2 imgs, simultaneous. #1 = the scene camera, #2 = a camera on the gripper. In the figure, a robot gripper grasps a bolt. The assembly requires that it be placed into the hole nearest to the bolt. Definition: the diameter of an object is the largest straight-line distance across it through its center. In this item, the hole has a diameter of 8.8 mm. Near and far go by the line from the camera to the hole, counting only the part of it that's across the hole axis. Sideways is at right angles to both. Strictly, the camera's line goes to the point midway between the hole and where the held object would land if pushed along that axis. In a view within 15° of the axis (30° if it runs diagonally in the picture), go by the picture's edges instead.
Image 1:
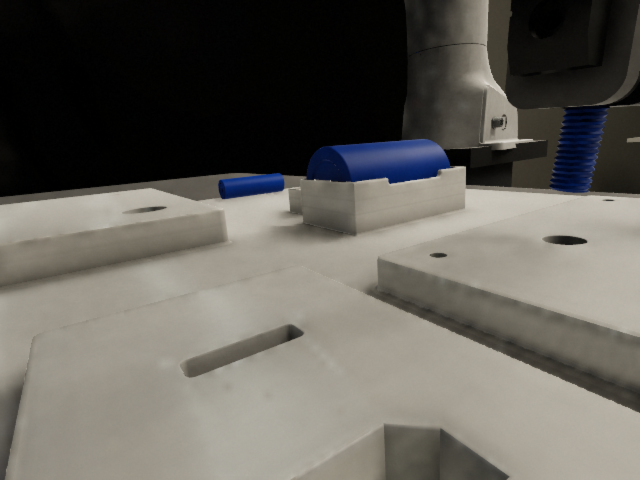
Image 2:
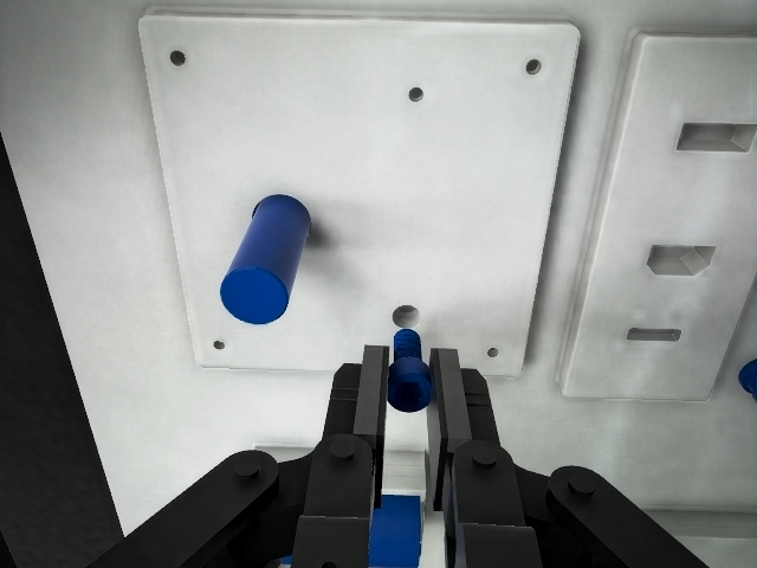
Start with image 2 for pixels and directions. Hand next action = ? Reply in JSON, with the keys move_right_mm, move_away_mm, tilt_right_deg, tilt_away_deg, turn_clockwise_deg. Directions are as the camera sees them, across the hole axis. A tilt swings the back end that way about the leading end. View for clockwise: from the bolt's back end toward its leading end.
{"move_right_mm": 0.1, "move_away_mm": 0.0, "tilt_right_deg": -1, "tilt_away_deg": 7, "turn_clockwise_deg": 0}
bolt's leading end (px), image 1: (568, 189)
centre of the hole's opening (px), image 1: (563, 239)
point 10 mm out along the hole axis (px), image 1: (567, 197)
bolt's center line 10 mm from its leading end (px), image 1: (578, 144)
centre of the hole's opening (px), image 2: (406, 317)
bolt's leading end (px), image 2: (407, 339)
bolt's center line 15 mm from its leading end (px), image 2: (408, 366)
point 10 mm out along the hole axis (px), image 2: (407, 335)
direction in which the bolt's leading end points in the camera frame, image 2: [0.02, -0.41, 0.91]
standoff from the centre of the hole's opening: 12 mm
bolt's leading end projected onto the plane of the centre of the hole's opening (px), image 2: (406, 317)
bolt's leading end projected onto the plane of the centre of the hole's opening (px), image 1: (564, 239)
